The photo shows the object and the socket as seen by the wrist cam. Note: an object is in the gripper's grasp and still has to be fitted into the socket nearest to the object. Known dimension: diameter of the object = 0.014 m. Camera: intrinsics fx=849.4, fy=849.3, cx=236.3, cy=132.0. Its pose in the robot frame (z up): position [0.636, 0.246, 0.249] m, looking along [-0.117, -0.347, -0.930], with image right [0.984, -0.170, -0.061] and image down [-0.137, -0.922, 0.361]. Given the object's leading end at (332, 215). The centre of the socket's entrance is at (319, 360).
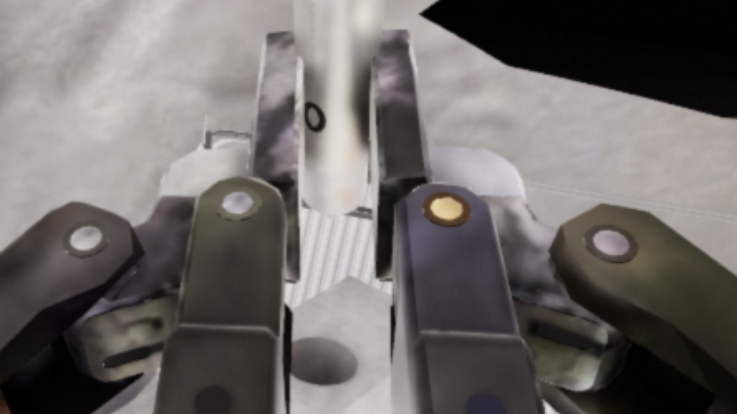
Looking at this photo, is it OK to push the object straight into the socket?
Not yet. Tilt the object's tail end 2.7° right and 26.7° away from the camera, pivoting on its leading end. Then slide it straight in.

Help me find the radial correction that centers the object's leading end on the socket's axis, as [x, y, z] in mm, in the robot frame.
[0.6, -0.1, -0.5]

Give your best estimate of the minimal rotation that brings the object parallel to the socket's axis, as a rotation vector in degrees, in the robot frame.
[-26, 6, -5]
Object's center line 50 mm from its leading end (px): (338, 23)
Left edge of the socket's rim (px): (280, 355)
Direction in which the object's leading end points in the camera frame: [0.07, 0.68, 0.73]
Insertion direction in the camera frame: [-0.06, 0.93, 0.36]

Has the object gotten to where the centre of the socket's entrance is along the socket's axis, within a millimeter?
No
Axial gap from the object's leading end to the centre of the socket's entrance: 35.2 mm
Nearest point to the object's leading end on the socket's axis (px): (335, 214)
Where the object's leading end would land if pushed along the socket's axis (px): (316, 361)
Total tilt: 26.9°
